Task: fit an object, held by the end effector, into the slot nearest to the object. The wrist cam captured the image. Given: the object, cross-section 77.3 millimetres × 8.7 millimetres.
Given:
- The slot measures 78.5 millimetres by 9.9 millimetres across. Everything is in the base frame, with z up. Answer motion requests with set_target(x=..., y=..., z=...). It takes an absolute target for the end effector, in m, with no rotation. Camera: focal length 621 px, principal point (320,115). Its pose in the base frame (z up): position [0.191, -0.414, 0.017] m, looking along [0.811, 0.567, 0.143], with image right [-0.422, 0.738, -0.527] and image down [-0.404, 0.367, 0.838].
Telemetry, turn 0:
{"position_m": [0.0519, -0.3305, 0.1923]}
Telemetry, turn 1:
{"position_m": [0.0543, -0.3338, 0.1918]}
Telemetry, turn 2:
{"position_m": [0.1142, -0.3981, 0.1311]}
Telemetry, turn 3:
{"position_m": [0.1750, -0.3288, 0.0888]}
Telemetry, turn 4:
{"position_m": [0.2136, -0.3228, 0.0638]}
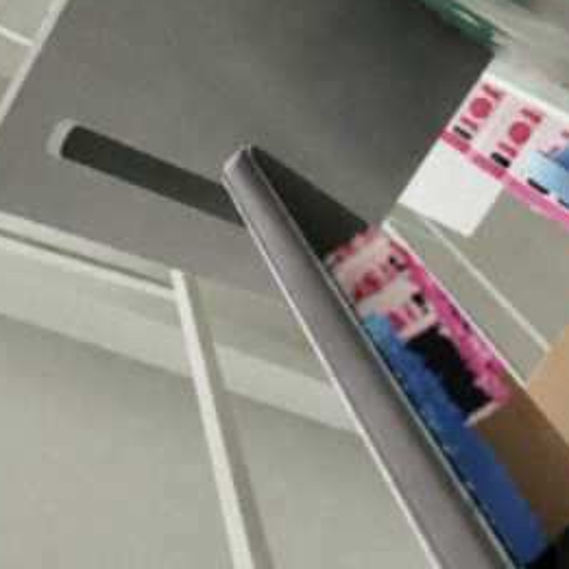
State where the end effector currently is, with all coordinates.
[0.2136, -0.3228, 0.0638]
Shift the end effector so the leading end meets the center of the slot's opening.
set_target(x=0.2463, y=-0.3387, z=0.0837)
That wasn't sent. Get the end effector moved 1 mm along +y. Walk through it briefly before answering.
Now at [0.2136, -0.3228, 0.0638]
Move by [0.0000, 0.0010, 0.0000]
x: 0.2136 + 0.0000 = 0.2136
y: -0.3228 + 0.0010 = -0.3218
z: 0.0638 + 0.0000 = 0.0638
Answer: set_target(x=0.2136, y=-0.3218, z=0.0638)
